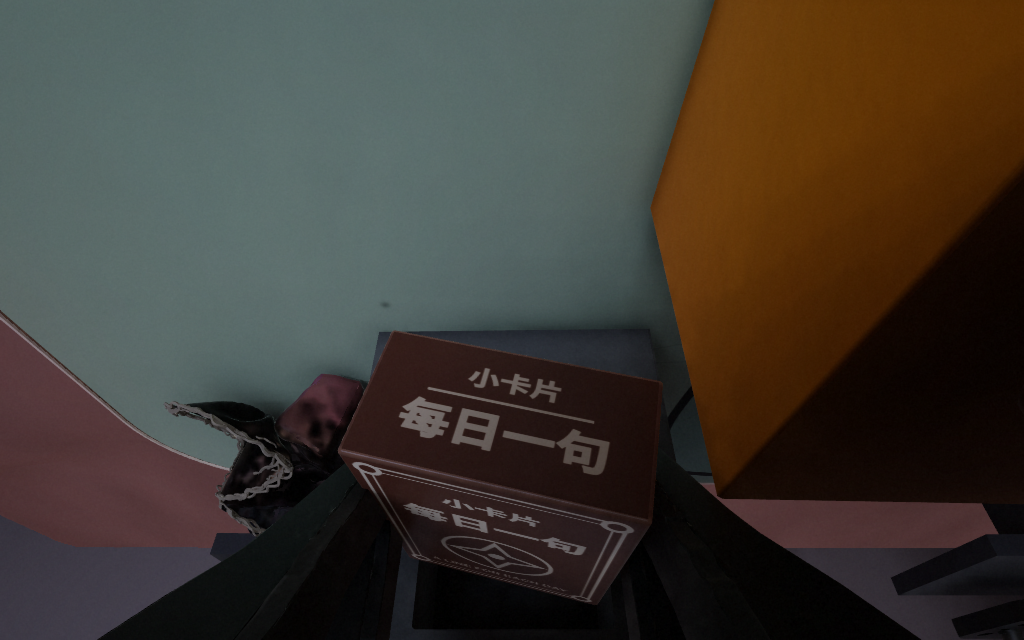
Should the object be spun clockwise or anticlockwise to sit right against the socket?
anticlockwise
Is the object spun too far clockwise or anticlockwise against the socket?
clockwise
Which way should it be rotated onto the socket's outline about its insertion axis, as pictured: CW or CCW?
CCW
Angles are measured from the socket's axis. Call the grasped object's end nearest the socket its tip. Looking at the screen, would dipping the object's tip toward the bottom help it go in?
Yes
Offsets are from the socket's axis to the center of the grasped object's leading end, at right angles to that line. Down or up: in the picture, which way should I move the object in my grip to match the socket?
down
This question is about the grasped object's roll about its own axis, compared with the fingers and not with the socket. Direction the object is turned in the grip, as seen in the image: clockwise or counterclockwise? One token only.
clockwise
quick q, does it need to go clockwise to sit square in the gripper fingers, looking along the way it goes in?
no
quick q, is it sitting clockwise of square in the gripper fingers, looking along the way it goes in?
yes
